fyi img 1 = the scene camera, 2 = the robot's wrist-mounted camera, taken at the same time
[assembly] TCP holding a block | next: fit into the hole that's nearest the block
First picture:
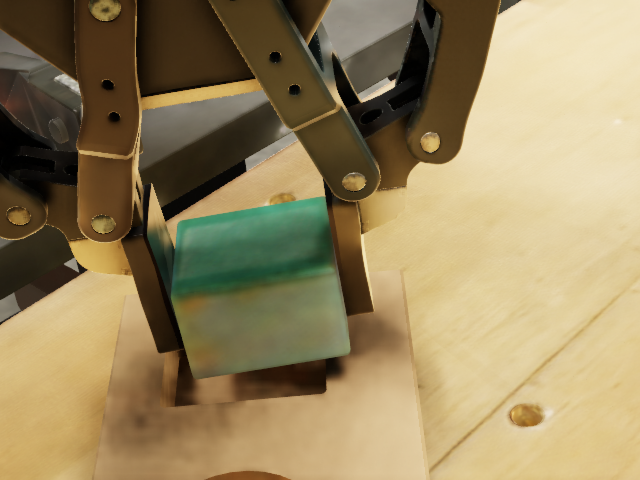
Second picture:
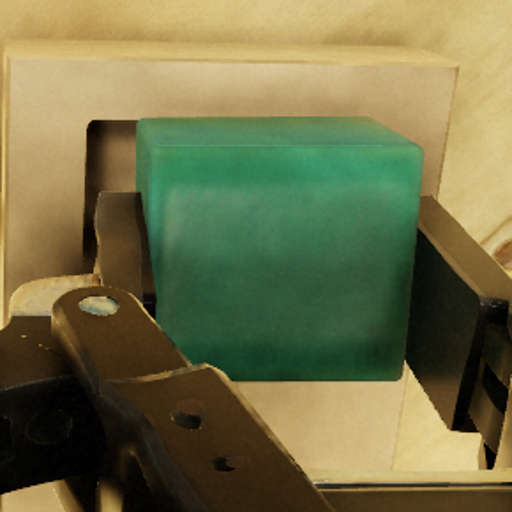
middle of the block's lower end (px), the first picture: (271, 327)
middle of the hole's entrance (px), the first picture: (244, 350)
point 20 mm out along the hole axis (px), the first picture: (233, 288)
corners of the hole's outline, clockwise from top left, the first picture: (170, 312), (323, 298), (326, 393), (158, 408)
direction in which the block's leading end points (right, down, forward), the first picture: [0.17, 0.85, 0.50]
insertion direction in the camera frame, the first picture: [0.10, 0.82, 0.56]
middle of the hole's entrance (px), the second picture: (199, 229)
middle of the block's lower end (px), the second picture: (248, 222)
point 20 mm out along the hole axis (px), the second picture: (225, 270)
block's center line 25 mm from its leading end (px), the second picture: (280, 266)
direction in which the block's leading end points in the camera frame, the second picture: [-0.01, -0.28, 0.96]
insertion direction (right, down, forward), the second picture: [-0.07, -0.34, 0.94]
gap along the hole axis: 4.6 mm
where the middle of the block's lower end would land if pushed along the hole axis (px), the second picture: (241, 214)
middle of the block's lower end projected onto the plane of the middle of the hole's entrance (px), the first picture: (273, 341)
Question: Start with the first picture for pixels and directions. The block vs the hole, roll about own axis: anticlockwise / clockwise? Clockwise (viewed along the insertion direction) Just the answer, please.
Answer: anticlockwise
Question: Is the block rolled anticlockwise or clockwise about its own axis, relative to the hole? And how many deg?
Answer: anticlockwise, 2 deg
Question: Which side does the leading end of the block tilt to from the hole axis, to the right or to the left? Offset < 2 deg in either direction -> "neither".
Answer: right
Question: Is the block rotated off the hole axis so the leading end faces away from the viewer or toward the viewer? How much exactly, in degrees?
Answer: toward, 4 deg
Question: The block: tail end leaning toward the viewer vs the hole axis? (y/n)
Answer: no
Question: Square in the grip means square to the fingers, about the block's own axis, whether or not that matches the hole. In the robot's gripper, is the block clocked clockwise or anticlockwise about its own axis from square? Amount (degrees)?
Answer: 0 deg
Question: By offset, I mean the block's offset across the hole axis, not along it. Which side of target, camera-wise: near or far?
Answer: Far.
